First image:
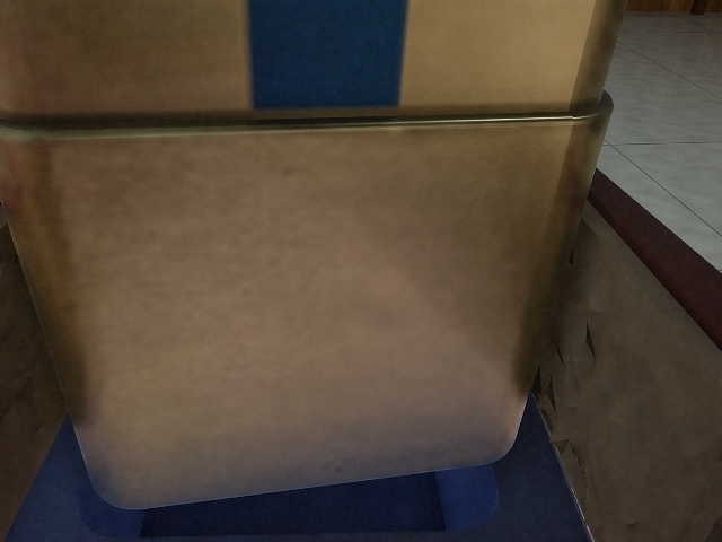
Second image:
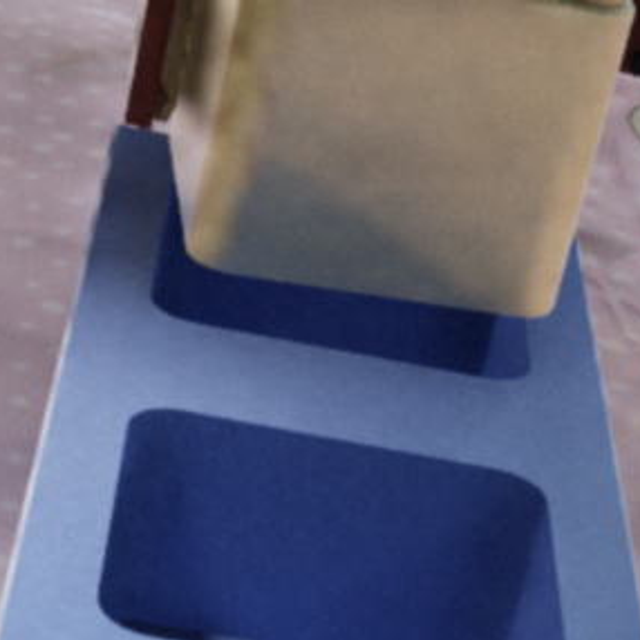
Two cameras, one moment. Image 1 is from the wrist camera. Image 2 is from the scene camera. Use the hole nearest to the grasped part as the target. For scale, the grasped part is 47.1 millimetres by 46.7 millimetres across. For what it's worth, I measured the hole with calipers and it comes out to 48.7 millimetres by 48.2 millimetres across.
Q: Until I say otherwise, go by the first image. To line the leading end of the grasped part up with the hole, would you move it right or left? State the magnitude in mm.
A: 0.0 mm
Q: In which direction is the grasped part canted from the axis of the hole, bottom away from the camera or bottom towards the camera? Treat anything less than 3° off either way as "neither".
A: neither
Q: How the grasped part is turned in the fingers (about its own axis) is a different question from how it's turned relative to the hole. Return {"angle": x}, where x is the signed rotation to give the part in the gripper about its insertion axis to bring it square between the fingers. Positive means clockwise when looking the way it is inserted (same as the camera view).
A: {"angle": 8}
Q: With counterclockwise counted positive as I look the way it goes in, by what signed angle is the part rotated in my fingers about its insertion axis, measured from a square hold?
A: 8°
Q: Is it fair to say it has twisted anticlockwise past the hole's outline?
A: Yes
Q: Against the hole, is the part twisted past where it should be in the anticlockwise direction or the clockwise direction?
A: anticlockwise
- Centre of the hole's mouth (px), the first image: [296, 377]
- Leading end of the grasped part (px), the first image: [297, 339]
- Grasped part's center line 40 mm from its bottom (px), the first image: [294, 32]
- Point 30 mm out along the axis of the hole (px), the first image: [297, 185]
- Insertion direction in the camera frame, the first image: [-0.06, 0.82, 0.57]
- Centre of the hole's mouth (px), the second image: [342, 269]
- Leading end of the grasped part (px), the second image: [353, 221]
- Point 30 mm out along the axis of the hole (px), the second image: [390, 58]
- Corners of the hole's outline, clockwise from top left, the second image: [173, 165], [514, 231], [533, 387], [147, 314]
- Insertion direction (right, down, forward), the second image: [-0.19, 0.88, 0.43]
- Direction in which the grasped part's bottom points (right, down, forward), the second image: [-0.20, 0.89, 0.41]
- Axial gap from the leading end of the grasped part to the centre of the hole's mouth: 7.1 mm
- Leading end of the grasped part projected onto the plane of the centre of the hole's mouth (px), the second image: [342, 269]
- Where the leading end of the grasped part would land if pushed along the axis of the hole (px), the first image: [297, 377]
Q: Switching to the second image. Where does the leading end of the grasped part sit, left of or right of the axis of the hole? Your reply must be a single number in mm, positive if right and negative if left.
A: 0.0
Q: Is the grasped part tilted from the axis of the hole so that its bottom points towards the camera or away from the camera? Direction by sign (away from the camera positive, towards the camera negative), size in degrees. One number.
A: -1
